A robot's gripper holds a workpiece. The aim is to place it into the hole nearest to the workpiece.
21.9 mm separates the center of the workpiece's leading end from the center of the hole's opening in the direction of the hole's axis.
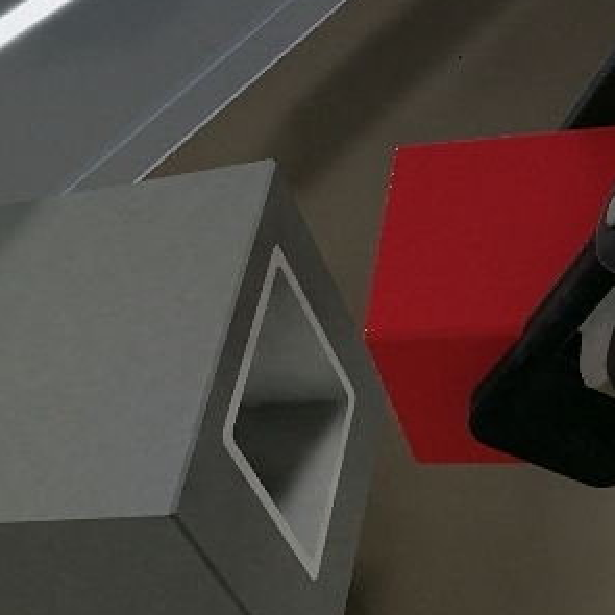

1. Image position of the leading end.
(406, 309)

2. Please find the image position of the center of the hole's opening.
(296, 415)

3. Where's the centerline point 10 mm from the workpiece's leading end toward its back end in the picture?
(478, 306)

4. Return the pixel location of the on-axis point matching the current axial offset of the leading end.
(435, 403)

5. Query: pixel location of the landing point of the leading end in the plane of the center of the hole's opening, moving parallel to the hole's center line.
(261, 325)

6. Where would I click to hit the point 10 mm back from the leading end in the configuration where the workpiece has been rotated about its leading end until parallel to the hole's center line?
(477, 301)

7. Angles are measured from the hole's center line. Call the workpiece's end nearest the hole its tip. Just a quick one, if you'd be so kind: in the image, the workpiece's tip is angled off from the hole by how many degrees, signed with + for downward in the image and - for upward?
-4°

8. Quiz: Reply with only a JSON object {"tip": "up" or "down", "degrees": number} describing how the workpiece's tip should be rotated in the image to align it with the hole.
{"tip": "down", "degrees": 4}

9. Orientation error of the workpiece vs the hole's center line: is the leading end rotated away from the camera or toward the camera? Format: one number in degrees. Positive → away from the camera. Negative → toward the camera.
-4

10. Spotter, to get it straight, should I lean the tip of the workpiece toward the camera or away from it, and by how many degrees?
Away from the camera, 4°

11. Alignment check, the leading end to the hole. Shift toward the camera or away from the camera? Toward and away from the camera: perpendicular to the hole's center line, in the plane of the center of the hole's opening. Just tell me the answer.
away

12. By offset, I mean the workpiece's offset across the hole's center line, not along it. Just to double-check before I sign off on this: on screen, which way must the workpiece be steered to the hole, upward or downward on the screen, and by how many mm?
Downward, 13.6 mm

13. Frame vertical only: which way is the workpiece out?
Toward the top

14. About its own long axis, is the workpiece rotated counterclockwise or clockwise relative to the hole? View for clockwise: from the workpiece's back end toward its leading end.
counterclockwise

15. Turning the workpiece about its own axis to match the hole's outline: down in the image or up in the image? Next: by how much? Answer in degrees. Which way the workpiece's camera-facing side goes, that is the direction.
6° up

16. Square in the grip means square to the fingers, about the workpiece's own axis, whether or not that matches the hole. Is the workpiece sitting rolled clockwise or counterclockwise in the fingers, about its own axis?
counterclockwise
